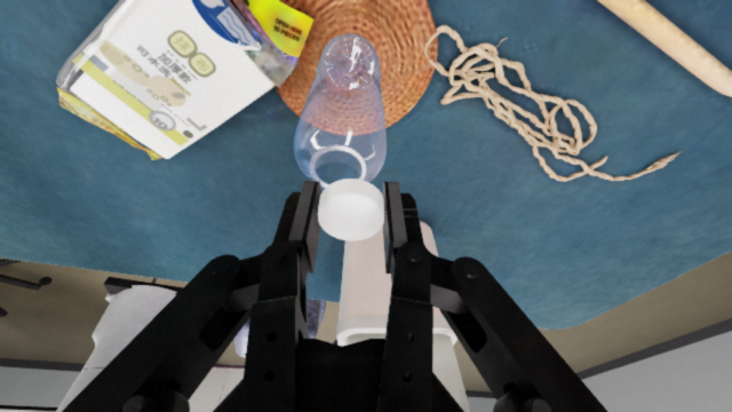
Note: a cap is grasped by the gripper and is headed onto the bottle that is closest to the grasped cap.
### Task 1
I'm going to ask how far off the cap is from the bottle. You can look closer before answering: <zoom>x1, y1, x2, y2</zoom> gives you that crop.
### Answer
<zoom>270, 100, 450, 280</zoom>
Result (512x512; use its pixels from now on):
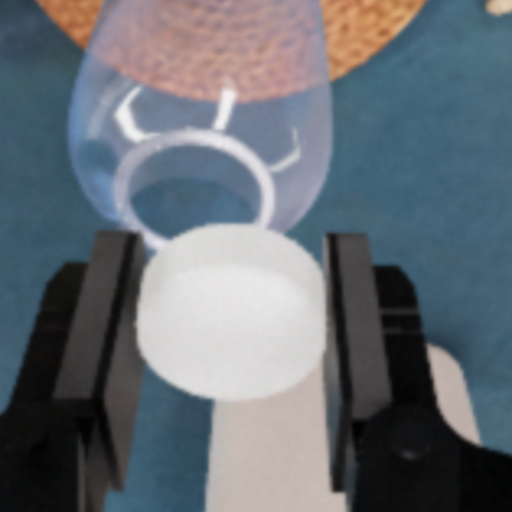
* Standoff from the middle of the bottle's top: 22.7 mm
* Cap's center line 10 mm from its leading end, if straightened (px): [232, 339]

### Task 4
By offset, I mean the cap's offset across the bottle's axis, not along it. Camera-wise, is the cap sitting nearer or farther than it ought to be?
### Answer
farther

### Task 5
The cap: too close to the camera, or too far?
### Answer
Too far
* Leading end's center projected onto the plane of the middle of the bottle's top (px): [238, 212]
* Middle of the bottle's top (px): [194, 200]

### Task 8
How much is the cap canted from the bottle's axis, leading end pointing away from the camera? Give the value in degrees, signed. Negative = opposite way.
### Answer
+2.4

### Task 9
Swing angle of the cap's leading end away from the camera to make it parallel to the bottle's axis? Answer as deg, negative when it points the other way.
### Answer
-2.4
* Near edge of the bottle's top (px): [198, 130]
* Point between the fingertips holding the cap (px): [233, 297]
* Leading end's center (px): [234, 296]
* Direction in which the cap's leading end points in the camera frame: [0.00, -0.68, 0.73]
